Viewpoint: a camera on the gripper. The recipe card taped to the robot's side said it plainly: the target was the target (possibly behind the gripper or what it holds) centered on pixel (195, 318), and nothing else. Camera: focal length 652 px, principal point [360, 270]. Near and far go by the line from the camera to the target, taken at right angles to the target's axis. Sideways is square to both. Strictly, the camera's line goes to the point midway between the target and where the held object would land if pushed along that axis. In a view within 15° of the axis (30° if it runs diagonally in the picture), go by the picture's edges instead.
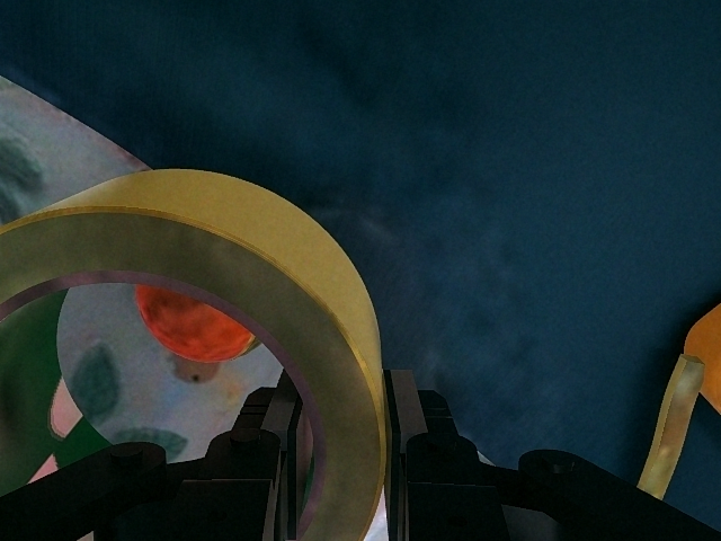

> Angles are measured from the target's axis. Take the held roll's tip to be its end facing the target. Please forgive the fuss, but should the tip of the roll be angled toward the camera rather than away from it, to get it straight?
Yes

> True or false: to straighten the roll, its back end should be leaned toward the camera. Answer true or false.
false

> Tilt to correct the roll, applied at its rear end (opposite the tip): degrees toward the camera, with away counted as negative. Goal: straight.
-3°

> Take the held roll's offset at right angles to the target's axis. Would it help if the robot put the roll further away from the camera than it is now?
No

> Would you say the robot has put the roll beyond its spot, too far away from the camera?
Yes

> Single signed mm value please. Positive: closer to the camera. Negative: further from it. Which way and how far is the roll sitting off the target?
-1.9

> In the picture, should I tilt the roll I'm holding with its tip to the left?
Yes

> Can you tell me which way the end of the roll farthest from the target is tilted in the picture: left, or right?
Left

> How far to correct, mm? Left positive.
4.4 mm

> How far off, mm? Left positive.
-4.4 mm
